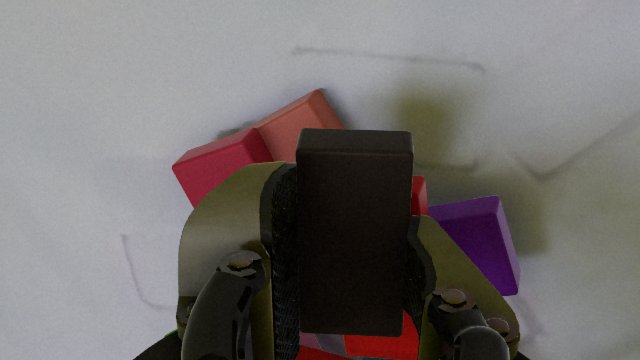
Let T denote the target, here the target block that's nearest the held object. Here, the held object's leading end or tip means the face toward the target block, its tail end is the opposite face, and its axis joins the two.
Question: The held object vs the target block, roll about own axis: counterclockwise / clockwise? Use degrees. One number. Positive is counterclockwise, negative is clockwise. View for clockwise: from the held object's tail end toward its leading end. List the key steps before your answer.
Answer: Across its leading end, its midline runs from (301, 222) to (406, 226)
Matched to the target block, that would run from (302, 229) to (406, 219)
So it's rolled about 9° clockwise
Answer: -9

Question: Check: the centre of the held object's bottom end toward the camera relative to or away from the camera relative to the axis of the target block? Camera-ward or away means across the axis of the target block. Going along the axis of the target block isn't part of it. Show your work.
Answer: Leading end at (353, 224), target block at (378, 282)
Gap along the axis ≈ 7.6 mm
Pushed straight on, it lands at (360, 210)
Its miss has a component of 57.6 px toward the camera
Scale that way ≈ 2.78 px/mm
Offset = 57.6 / 2.78 = 20.7 mm
Answer: toward

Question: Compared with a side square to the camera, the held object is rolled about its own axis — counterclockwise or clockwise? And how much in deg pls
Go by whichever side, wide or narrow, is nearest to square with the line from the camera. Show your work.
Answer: Across its leading end, its midline runs from (301, 222) to (406, 226)
Square to the camera, that would run from (301, 220) to (406, 227)
So it's rolled about 2° counterclockwise
Answer: 2° counterclockwise

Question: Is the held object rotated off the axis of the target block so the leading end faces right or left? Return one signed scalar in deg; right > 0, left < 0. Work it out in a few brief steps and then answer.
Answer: Leading end at (353, 224)
10 mm back along its center line: (352, 244)
If it were straight, that would be at (344, 243)
The difference has a component of 8.0 px right
At about 3.74 px/mm, that's 8.0 / 3.74 = 2.1 mm
Its tail end leans asin(2.1 / 10) = 12° that way, so its leading end points left
Answer: -12
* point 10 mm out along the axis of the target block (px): (371, 301)
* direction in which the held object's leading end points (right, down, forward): [0.07, -0.50, 0.86]
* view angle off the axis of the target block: 37°
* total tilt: 13°
